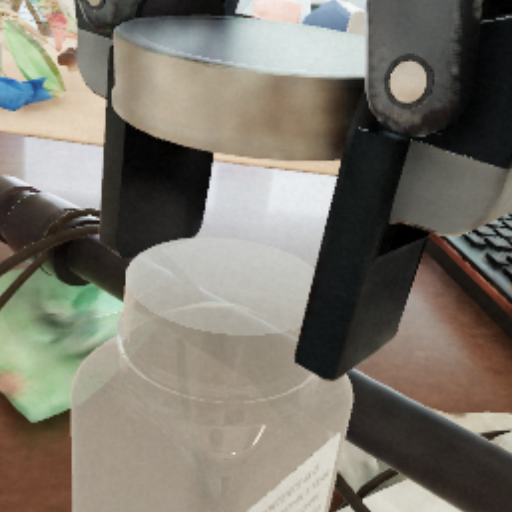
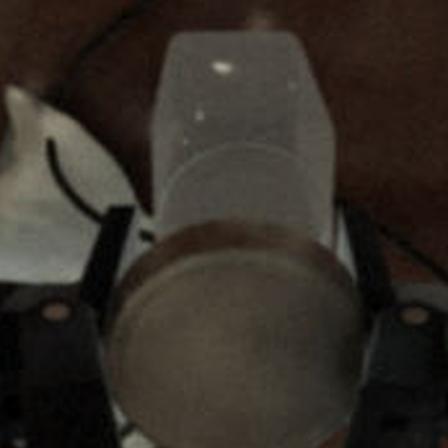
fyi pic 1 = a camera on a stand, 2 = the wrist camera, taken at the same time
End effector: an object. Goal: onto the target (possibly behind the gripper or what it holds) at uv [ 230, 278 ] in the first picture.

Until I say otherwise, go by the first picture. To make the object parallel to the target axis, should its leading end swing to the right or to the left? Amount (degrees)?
Left, 3°

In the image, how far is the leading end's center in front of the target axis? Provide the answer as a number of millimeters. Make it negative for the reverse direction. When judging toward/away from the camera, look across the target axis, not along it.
1.2

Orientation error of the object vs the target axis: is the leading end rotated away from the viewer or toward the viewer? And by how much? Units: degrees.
Away, 3°
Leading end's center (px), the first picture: (263,111)
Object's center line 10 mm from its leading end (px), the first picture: (270,44)
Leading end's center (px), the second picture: (237,335)
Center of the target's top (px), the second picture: (246,249)
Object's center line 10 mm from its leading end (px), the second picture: (237,366)
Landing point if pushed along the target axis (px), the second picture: (236,250)
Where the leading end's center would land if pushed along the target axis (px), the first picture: (239,283)
